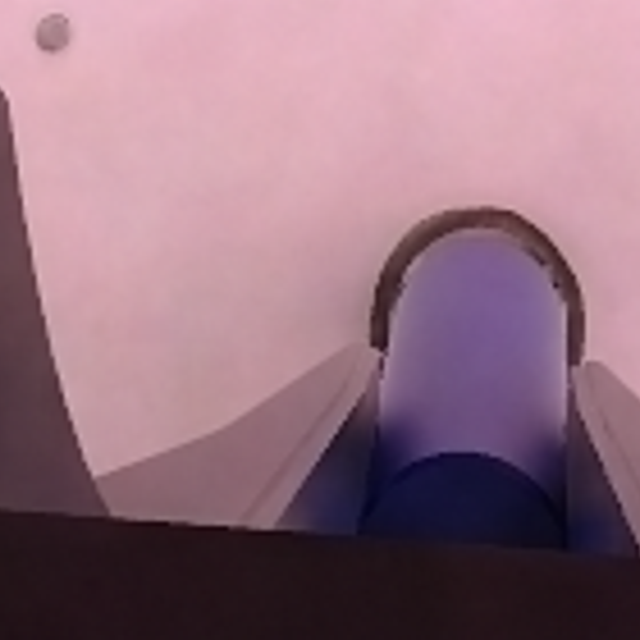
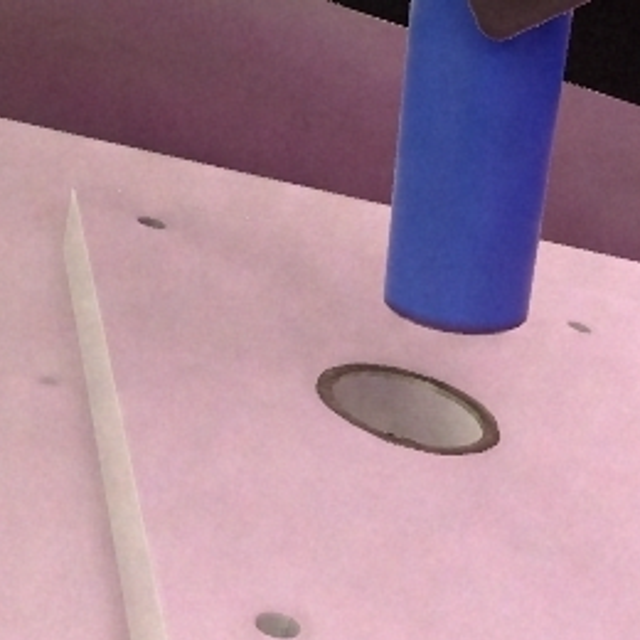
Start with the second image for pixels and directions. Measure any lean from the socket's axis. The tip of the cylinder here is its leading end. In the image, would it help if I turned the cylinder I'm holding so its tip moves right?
No
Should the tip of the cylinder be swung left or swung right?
It should be swung left.
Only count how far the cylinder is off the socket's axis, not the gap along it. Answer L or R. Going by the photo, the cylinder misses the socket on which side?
R
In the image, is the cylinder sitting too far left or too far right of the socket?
Right
